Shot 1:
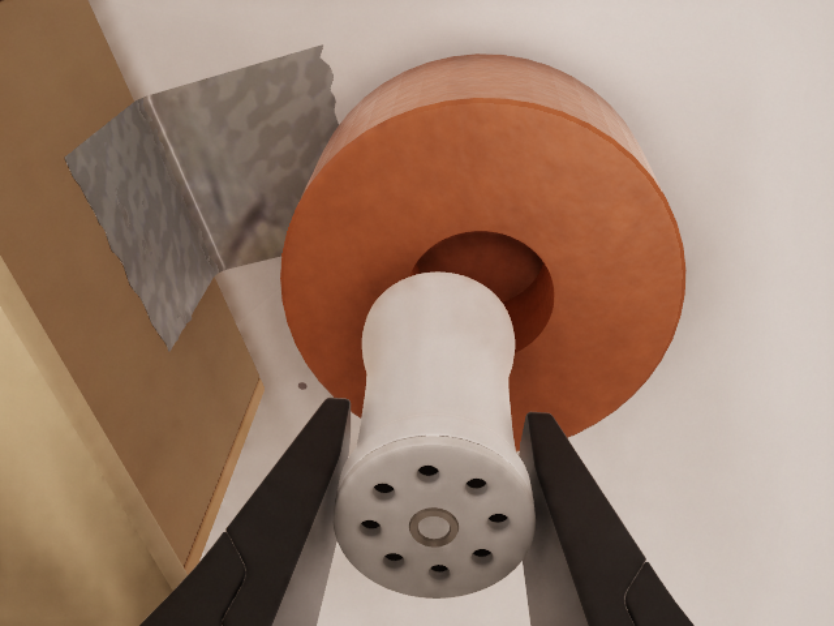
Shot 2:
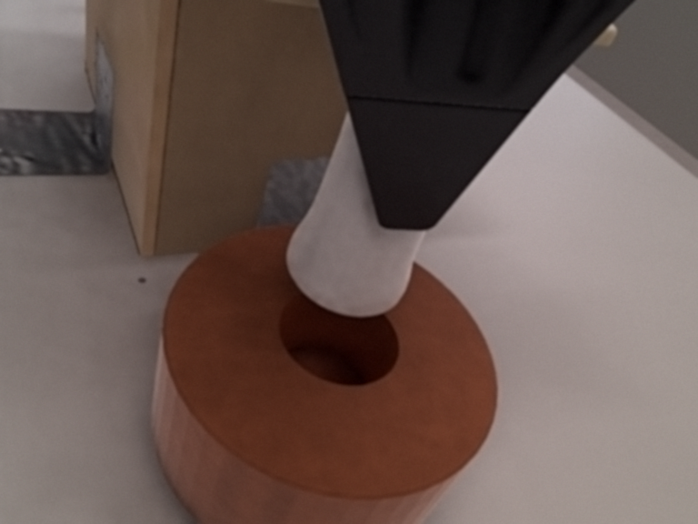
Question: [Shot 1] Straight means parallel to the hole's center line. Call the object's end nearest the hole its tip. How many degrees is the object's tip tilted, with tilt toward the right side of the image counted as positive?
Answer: -1.7°
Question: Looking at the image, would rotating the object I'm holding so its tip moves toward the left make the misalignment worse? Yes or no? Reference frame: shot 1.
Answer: Yes
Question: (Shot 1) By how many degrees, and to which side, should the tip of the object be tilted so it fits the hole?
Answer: 1.7° to the right
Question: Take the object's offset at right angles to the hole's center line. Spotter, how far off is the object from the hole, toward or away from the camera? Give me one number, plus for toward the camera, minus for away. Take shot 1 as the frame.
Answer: -1.6 mm
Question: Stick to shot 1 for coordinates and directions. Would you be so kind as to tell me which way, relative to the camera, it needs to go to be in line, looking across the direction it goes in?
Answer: Toward the camera
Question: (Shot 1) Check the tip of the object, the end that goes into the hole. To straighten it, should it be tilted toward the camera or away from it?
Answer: Toward the camera
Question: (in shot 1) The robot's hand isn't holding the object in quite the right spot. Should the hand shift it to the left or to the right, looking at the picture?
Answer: It should shift it to the right.
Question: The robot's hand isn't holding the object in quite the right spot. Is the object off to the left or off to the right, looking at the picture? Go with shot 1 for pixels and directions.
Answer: It's off to the left.
